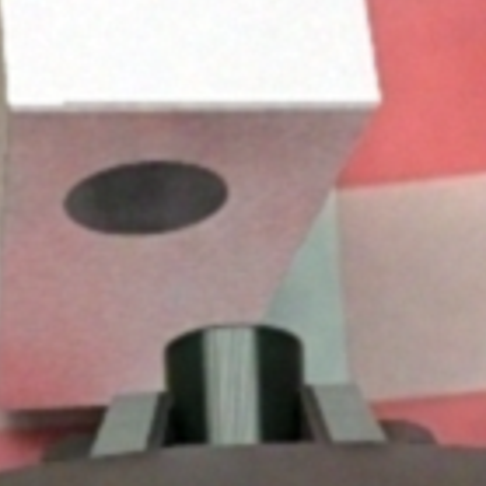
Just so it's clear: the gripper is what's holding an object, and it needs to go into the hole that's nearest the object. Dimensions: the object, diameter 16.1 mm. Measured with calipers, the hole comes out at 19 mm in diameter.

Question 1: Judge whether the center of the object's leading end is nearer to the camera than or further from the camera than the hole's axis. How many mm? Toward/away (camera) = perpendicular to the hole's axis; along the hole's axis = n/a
4 mm further
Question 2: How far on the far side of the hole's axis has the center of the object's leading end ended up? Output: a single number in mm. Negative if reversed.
4
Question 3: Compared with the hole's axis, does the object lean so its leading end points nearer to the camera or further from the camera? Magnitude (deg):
0°
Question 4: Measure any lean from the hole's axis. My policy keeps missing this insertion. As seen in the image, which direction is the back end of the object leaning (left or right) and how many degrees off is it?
Left, 4 degrees
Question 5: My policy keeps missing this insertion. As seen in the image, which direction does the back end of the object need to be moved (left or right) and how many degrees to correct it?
Right, 4 degrees
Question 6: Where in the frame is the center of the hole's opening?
(146, 200)
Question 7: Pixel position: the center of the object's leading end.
(233, 347)
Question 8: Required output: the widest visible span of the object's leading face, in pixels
142
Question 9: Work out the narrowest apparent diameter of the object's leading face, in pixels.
49
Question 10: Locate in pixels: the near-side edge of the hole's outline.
(140, 162)
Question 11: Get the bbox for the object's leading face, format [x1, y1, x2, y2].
[162, 322, 304, 371]
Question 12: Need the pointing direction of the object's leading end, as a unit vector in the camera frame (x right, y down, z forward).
[-0.05, -0.96, 0.27]
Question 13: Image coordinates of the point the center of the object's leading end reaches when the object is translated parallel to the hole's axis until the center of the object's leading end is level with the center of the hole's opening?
(216, 206)
